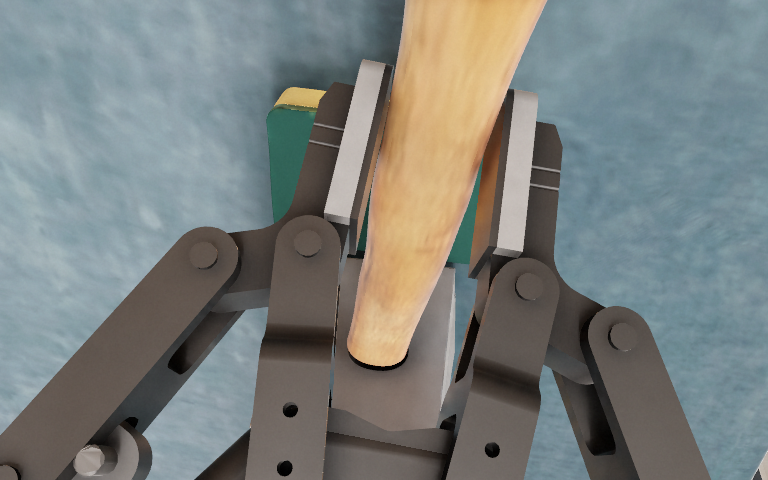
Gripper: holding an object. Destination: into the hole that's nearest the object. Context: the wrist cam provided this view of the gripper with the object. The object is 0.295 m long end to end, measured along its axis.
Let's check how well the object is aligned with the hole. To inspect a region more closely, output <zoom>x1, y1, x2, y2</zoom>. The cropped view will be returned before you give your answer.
<zoom>280, 240, 420, 380</zoom>
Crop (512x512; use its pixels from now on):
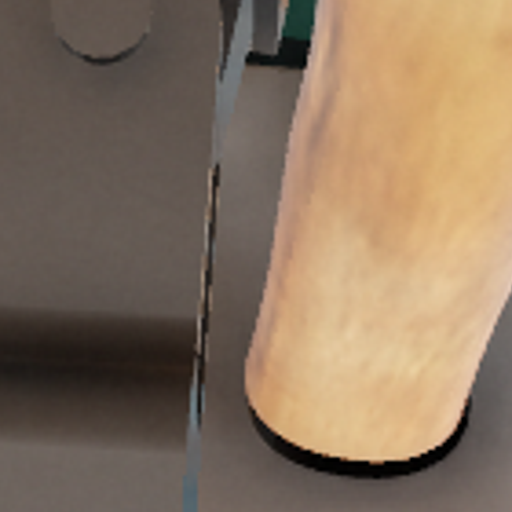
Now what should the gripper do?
Tilt the object's back end 8° to the left and 5° away from the viewer, pivoting on its leading end. Then push it straight in.
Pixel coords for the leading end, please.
(354, 386)
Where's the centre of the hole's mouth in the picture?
(358, 398)
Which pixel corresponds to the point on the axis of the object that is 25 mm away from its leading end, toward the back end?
(368, 331)
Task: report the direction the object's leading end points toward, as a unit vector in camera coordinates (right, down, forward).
[-0.08, 0.41, 0.91]
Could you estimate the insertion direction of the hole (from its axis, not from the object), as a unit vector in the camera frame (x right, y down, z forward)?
[0.08, 0.44, 0.90]
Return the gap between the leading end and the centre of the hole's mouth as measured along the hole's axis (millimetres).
5
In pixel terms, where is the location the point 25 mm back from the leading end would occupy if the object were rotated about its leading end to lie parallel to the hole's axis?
(334, 325)
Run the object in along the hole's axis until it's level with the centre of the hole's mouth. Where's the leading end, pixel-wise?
(358, 397)
